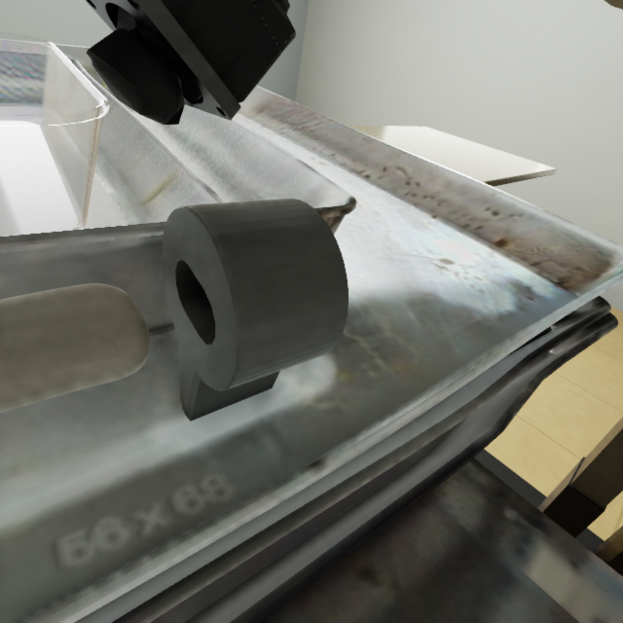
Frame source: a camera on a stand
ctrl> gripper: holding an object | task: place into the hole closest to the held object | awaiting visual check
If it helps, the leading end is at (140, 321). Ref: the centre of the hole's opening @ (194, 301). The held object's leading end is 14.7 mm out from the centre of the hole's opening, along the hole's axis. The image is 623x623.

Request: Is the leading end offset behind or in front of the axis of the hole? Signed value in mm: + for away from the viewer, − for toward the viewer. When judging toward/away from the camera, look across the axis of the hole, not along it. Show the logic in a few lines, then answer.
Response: Leading end at (140, 321), hole at (194, 301)
Gap along the axis ≈ 14.7 mm
Pushed straight in, it lands at (198, 308)
Its miss has a component of 2.5 px toward the viewer
Scale that way ≈ 1.26 px/mm
Offset = 2.5 / 1.26 = 2.0 mm
Final answer: -2.0
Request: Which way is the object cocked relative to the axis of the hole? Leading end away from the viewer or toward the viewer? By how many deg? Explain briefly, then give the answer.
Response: If it were straight, the object would be seen about 78° from end-on
It's seen about 77° from end-on
Its tail end leans 78 - 77 = 1° toward the viewer, so its leading end points away from the viewer
Final answer: away, 1°
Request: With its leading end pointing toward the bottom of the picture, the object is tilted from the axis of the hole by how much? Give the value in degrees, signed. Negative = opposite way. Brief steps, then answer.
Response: Leading end at (140, 321)
20 mm back along its center line: (46, 345)
If it were straight, that would be at (45, 342)
The difference has a component of 3.5 px toward the bottom of the picture
At about 4.64 px/mm, that's 3.5 / 4.64 = 0.8 mm
Its tail end leans asin(0.8 / 20) = 2° that way, so its leading end points toward the top of the picture
Final answer: -2
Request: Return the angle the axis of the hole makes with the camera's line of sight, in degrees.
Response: 71°
